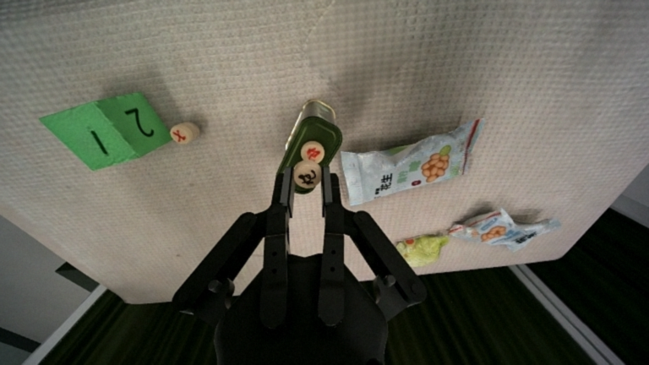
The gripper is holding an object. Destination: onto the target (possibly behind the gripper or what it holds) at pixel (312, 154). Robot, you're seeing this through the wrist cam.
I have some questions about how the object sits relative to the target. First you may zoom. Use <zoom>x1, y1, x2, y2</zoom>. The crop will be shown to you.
<zoom>280, 110, 380, 210</zoom>
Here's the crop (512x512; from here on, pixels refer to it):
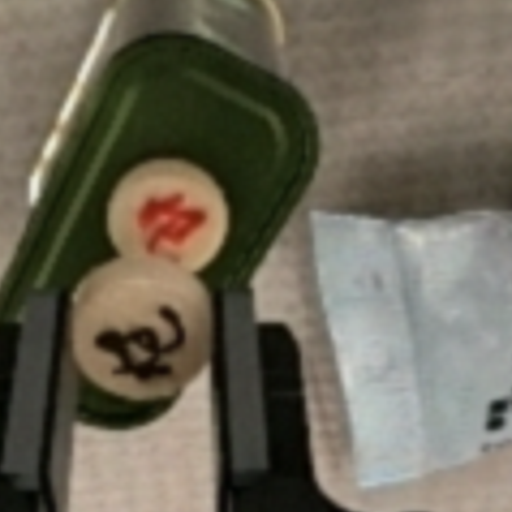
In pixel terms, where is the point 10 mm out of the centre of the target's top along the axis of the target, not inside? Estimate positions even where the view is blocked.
(166, 251)
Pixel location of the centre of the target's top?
(167, 229)
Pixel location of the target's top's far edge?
(164, 280)
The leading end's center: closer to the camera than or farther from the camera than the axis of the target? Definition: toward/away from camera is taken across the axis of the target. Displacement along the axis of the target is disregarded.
closer
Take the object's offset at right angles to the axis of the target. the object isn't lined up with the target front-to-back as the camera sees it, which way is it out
forward, toward the camera
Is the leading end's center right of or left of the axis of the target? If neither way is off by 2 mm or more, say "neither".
left
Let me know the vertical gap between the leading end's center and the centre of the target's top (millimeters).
38
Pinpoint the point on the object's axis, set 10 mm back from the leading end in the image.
(142, 343)
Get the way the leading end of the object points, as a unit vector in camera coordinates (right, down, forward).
[-0.04, -0.55, 0.83]
